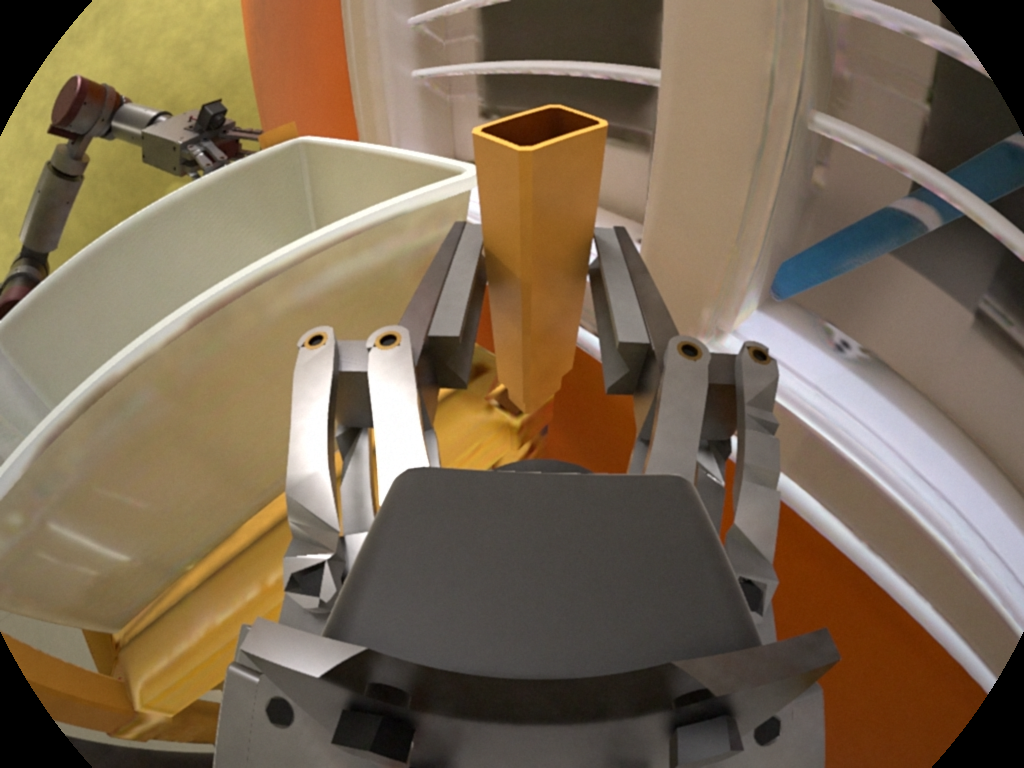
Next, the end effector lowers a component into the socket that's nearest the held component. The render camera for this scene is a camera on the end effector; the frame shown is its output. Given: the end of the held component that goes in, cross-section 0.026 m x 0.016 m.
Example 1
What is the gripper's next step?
Swing the component's top 13.3° away from the camera, pivoting on its lower end. Twist it 5.0° counterclockwise, as seen from its top. Move the component 8.6 mm left and 7.9 mm away from the camera. Then guide it straight in.
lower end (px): [535, 391]
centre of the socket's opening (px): [519, 392]
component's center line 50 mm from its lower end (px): [537, 332]
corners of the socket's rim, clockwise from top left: [491, 398], [524, 372], [546, 386], [514, 413]
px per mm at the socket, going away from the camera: 1.3
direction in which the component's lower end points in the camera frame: [0.03, 0.52, 0.85]
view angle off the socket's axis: 43.3°
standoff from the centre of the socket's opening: 9.2 mm
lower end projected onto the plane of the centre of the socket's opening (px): [534, 402]
